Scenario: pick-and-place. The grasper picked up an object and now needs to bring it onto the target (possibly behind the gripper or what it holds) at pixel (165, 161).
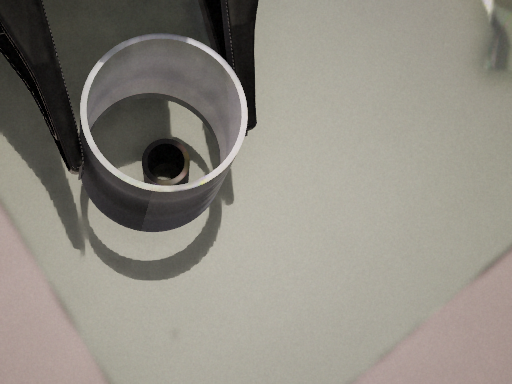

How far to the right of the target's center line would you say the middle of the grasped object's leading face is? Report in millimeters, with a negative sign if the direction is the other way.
-5.2
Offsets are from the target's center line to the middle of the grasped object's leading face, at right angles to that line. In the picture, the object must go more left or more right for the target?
More right
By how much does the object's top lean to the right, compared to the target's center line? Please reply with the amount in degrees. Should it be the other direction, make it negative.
5
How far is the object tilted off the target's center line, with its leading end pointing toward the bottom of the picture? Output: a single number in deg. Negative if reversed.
4
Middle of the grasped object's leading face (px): (151, 161)
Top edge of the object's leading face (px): (152, 93)
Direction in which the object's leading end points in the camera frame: [-0.16, 0.26, 0.95]
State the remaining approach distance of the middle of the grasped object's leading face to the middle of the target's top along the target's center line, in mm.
Unclear when looking along the axis: roughly 0 to 28 mm. A look from the side would help.
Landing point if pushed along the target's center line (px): (152, 163)
